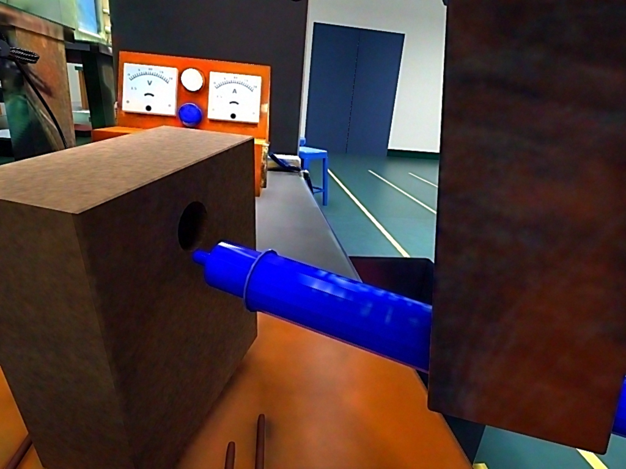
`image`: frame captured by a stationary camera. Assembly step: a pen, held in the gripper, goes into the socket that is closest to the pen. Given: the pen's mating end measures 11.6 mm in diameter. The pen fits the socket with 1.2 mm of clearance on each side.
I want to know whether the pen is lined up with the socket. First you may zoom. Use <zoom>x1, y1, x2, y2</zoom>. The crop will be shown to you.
<zoom>50, 100, 370, 420</zoom>
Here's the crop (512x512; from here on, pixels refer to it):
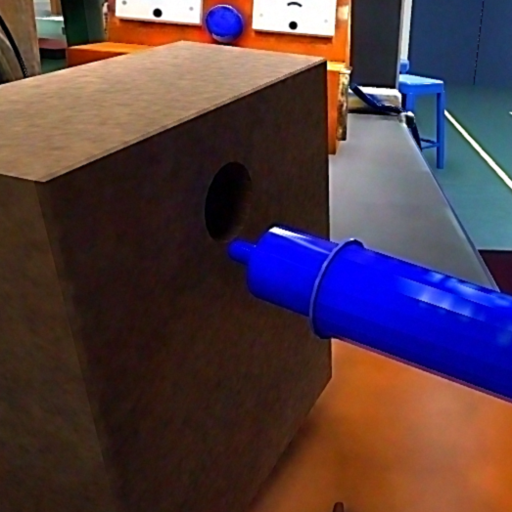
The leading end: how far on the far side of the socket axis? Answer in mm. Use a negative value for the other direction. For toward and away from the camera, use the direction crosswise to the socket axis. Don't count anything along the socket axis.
-5
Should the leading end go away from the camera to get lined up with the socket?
Yes
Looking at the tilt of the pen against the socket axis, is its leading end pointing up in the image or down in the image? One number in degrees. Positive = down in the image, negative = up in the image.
-6
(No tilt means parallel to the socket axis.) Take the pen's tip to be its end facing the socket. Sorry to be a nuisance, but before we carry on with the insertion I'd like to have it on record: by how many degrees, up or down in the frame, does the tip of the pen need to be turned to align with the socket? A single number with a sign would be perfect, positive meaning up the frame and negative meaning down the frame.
-6°
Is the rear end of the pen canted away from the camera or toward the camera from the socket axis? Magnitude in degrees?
Toward, 6°
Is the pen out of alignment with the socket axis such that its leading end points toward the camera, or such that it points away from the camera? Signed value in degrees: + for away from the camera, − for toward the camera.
6
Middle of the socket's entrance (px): (230, 202)
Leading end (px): (230, 247)
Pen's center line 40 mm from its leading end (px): (463, 328)
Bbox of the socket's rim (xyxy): [204, 161, 252, 243]
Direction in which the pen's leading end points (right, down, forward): [-0.90, -0.25, 0.34]
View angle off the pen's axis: 54°
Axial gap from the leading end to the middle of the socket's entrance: 5 mm
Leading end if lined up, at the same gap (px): (254, 207)
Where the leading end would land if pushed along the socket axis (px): (204, 242)
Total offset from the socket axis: 9 mm
